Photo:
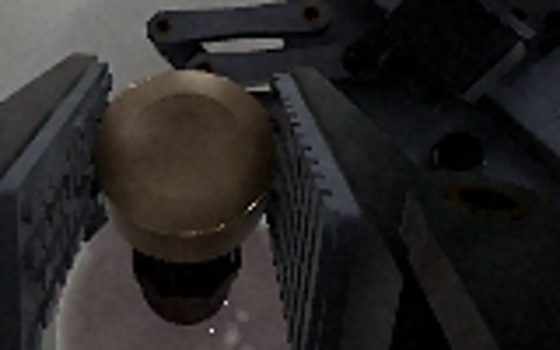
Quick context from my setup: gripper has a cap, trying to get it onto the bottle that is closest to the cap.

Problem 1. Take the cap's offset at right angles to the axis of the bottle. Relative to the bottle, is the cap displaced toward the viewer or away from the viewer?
Away from the viewer
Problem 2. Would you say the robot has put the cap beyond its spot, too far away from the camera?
Yes
